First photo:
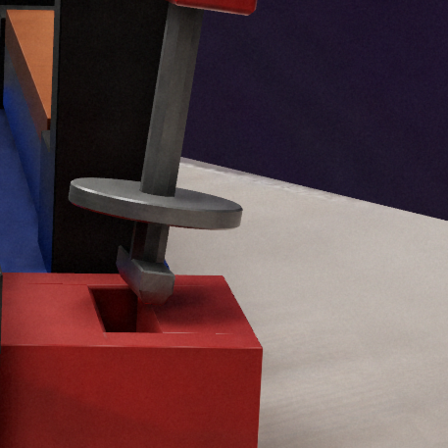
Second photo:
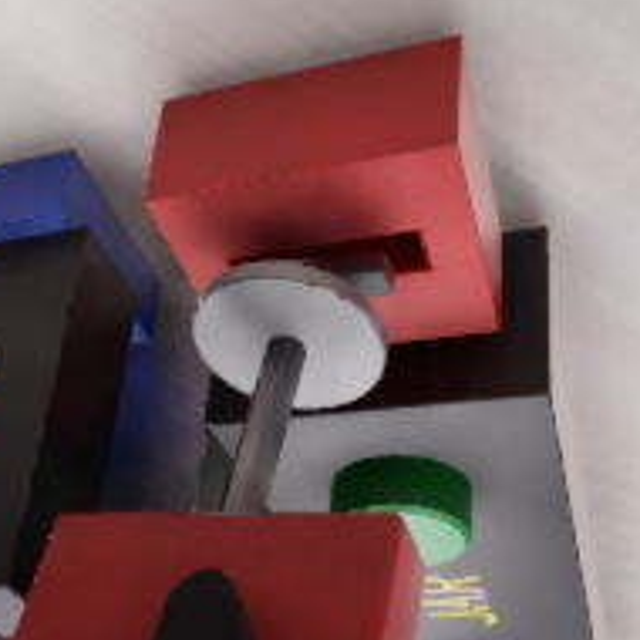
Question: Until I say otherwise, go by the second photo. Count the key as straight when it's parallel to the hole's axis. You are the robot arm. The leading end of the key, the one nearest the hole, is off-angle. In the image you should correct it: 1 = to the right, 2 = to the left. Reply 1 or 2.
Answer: 2
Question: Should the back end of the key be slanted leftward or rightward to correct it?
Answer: It should be slanted rightward.
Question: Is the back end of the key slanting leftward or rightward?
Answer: It slants leftward.
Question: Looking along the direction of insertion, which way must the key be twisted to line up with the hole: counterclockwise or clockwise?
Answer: clockwise
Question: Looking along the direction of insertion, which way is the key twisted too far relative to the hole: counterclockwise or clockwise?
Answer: counterclockwise
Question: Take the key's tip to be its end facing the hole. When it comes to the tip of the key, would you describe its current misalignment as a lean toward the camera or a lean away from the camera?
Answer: Away
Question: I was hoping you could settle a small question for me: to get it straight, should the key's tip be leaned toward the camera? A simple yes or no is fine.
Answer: Yes
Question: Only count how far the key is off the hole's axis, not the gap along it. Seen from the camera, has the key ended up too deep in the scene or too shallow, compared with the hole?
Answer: Too shallow
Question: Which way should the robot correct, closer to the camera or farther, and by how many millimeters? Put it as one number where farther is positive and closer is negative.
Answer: +2.0 mm
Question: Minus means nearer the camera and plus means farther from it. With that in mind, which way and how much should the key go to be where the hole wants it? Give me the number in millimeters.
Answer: +2.0 mm
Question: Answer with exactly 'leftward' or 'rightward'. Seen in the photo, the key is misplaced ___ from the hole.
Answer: leftward
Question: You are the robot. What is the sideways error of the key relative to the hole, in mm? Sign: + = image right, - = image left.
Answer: -2.6 mm
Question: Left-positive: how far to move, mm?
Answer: -2.6 mm
